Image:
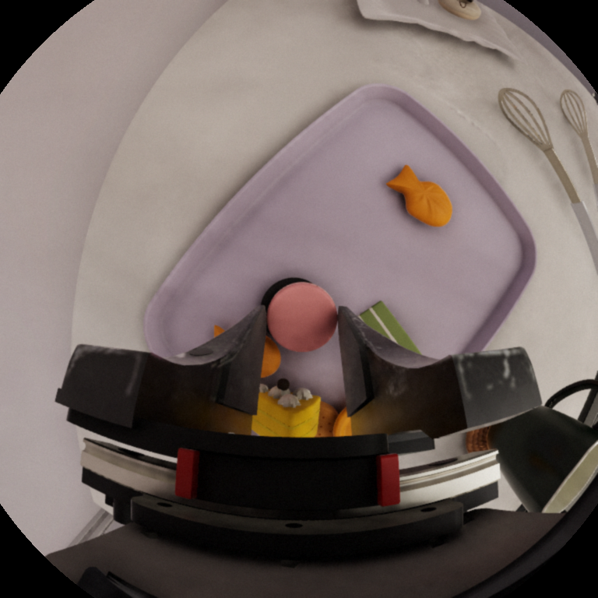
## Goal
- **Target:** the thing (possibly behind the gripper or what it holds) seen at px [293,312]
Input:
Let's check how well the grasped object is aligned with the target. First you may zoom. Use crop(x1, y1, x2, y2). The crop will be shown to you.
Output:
crop(240, 250, 390, 400)
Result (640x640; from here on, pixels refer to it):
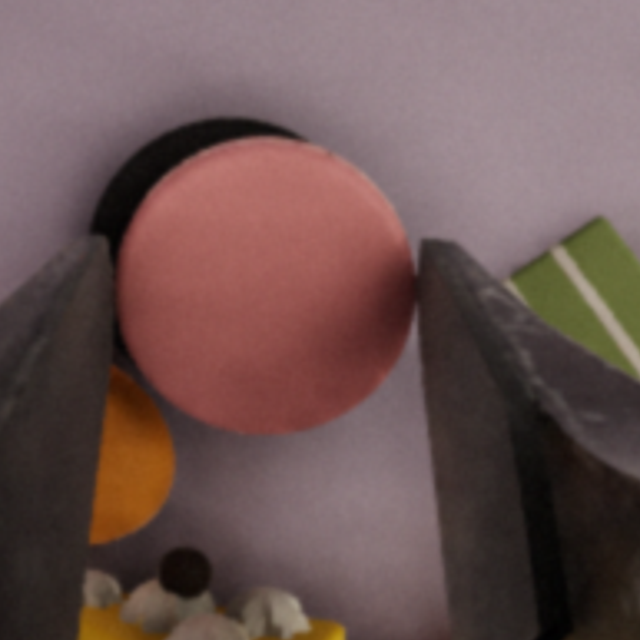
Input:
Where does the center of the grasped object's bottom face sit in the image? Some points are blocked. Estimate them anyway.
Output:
[266, 278]
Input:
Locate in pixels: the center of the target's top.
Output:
[228, 265]
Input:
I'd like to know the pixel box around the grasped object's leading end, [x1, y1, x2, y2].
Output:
[125, 136, 408, 410]
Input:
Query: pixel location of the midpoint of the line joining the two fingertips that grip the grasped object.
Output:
[264, 228]
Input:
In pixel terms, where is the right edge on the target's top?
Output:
[375, 266]
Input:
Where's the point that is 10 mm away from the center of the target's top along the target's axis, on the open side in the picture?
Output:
[224, 275]
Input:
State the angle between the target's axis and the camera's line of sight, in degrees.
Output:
9°
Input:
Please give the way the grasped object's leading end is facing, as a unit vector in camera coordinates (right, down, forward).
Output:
[0.03, -0.20, 0.98]
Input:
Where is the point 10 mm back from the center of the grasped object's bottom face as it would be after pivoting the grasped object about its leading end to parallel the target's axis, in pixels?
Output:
[264, 288]
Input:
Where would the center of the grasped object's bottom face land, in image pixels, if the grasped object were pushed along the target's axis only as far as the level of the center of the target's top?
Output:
[267, 273]
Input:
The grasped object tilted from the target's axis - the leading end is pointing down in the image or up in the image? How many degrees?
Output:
Up, 6°
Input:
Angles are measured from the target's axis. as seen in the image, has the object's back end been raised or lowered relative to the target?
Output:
it's been lowered.
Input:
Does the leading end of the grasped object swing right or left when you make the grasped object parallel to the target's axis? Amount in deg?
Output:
Right, 1°
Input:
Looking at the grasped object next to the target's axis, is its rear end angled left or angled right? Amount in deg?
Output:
Right, 1°
